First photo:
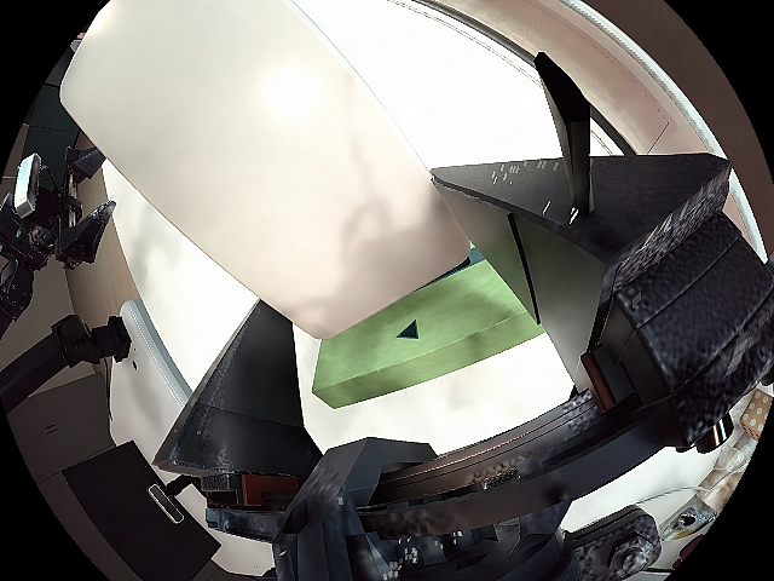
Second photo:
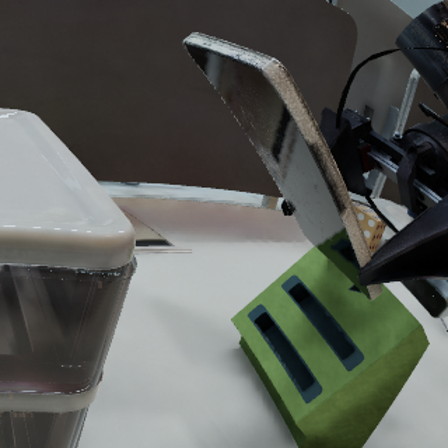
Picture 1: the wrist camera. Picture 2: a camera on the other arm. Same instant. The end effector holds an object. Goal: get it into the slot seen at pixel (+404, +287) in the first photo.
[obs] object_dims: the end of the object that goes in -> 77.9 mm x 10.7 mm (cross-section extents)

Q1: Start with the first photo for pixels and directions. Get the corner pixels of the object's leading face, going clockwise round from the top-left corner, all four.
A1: (329, 326), (462, 245), (471, 259), (328, 343)
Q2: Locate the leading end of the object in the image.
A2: (392, 297)
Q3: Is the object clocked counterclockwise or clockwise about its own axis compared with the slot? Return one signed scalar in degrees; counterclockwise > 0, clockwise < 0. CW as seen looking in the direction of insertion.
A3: 2.1
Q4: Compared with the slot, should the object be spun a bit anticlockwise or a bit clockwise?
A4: clockwise
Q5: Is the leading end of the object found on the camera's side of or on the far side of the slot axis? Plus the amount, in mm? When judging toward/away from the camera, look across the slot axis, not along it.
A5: camera's side, 34.9 mm
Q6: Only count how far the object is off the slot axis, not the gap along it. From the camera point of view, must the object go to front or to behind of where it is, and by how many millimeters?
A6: To behind, 34.9 mm
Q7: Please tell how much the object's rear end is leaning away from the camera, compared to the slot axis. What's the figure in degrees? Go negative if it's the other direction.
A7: -4.9
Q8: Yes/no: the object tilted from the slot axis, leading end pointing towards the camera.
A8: no
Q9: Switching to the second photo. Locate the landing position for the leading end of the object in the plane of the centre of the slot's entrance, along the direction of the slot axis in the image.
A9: (355, 285)
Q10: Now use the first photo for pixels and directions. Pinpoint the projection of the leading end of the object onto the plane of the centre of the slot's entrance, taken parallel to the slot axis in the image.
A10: (414, 330)
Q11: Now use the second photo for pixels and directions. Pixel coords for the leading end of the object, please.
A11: (342, 264)
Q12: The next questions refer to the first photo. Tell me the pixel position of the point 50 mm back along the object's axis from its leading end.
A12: (306, 210)
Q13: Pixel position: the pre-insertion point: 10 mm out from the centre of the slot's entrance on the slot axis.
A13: (395, 274)
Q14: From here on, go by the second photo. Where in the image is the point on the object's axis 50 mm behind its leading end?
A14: (319, 209)
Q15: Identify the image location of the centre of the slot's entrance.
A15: (320, 318)
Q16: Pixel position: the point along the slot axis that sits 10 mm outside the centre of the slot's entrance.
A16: (314, 309)
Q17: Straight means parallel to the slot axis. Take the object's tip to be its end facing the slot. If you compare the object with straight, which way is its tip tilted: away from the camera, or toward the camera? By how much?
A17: Away from the camera, 5.6 degrees
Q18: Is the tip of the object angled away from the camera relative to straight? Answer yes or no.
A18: yes
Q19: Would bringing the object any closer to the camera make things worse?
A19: No
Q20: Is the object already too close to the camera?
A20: No
